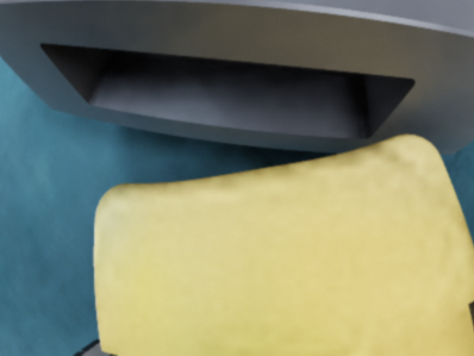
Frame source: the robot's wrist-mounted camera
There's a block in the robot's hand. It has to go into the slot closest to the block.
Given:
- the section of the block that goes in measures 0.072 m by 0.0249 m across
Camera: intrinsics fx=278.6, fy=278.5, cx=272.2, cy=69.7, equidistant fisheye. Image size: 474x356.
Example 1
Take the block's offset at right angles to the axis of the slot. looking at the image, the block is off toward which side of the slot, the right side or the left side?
the right side
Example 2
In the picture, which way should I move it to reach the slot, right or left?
left
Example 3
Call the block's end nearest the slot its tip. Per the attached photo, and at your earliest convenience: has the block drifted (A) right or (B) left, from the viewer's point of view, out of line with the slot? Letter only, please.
A
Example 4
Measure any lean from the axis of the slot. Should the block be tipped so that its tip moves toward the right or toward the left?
Its tip should move toward the right.
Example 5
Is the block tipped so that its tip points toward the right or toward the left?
Its tip points toward the left.
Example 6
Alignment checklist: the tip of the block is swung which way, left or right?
left
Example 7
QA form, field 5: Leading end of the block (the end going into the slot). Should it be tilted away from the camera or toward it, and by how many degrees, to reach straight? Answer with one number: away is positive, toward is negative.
-7°
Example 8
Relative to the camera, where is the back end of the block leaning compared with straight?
Toward the camera
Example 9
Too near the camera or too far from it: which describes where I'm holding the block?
Too far from it.
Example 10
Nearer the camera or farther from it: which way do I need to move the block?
Nearer the camera.
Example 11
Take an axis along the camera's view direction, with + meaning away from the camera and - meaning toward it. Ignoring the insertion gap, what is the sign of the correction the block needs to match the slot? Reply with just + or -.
-
